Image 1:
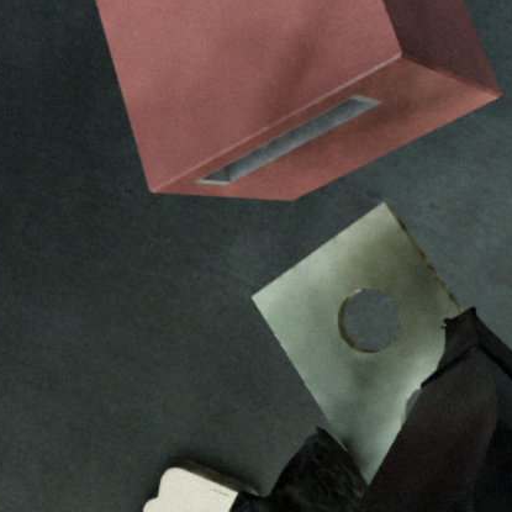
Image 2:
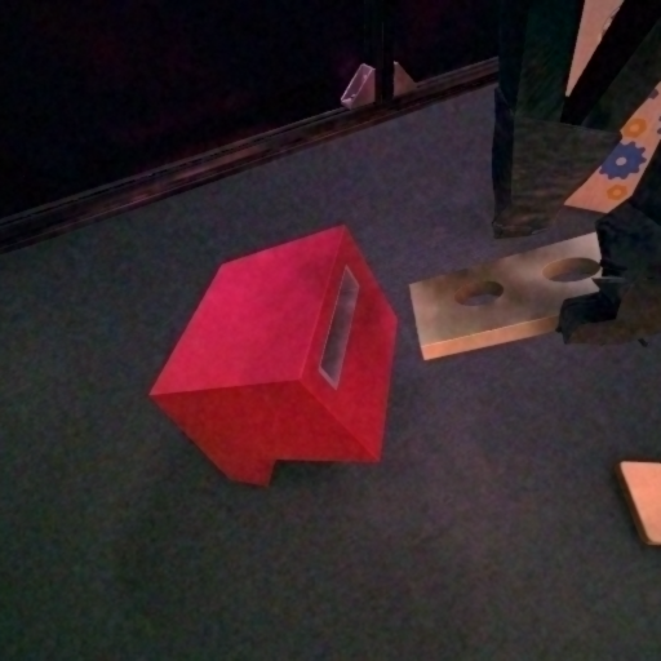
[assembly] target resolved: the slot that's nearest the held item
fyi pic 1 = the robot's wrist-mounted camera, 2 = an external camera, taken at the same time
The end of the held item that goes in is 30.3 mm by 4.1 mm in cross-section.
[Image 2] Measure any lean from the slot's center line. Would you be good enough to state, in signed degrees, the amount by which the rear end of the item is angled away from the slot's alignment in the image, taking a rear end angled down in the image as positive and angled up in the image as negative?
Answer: -4°
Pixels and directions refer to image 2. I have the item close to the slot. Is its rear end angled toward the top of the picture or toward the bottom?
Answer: Top
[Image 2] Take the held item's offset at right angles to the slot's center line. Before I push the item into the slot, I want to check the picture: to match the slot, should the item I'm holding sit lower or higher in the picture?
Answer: higher
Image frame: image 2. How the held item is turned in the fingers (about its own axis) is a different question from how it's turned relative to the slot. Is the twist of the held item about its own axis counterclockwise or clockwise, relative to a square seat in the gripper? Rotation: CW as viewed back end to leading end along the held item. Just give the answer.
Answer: Clockwise
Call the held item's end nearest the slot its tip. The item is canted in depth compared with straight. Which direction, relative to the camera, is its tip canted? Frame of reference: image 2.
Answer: Toward the camera
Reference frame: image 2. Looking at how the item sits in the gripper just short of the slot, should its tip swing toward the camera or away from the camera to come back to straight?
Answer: Its tip should swing 14° away from the camera.
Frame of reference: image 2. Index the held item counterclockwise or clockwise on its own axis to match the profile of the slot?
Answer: Counterclockwise
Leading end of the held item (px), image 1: (319, 249)
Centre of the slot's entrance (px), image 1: (286, 143)
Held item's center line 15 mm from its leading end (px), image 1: (365, 318)
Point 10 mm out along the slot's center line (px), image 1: (302, 192)
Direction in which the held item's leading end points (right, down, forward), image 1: [-0.56, -0.80, 0.22]
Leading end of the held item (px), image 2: (415, 317)
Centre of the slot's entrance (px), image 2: (341, 322)
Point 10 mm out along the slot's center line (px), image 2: (374, 316)
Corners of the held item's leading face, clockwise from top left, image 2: (408, 284), (411, 296), (424, 361), (419, 346)
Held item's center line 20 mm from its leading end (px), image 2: (498, 296)
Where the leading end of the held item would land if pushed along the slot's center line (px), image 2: (343, 330)
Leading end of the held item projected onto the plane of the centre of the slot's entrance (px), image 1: (286, 147)
